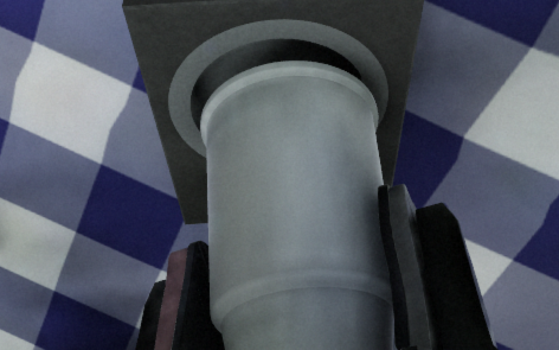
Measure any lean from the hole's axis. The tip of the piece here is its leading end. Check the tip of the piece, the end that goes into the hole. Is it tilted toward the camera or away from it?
Toward the camera
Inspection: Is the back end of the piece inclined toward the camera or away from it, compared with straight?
The back end is inclined 3° away from the camera.
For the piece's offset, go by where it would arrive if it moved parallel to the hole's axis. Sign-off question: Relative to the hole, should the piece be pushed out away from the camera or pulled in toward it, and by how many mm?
Out away from the camera, 1 mm
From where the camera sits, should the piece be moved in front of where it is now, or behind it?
behind
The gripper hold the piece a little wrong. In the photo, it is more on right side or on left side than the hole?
Right side
